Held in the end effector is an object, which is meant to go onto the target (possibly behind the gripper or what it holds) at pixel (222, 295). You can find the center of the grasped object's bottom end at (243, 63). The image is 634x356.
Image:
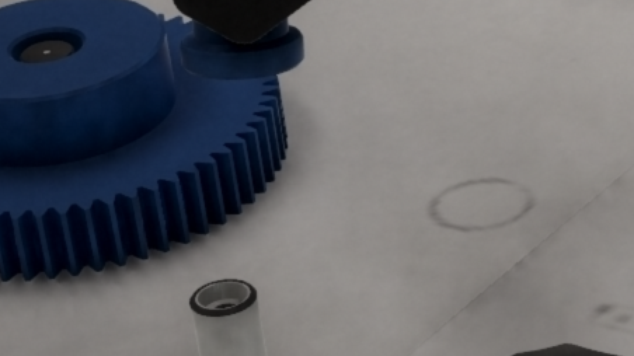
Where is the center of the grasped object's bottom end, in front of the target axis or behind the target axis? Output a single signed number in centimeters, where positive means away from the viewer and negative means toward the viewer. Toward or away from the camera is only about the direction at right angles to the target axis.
0.29

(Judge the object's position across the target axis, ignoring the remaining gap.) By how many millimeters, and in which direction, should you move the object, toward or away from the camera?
2.9 mm toward the camera

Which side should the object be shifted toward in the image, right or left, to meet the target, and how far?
Left, 7.3 mm

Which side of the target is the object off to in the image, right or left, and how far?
Right, 7.3 mm

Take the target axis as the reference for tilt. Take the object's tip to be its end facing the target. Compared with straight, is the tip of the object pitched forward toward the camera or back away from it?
The tip is pitched forward toward the camera.

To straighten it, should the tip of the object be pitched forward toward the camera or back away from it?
The tip should be pitched back away from the camera.

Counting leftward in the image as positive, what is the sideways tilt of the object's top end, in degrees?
-6°

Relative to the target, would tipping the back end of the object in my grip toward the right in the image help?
No

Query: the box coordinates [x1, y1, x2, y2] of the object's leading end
[182, 47, 304, 81]

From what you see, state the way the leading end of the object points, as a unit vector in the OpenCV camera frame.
[0.03, 0.93, 0.36]

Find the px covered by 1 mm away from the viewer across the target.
4.0

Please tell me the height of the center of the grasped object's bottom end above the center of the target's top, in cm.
2.92 cm

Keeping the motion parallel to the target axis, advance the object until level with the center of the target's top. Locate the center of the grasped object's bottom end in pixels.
(279, 273)

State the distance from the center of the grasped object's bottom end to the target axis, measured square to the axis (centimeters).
0.79 cm
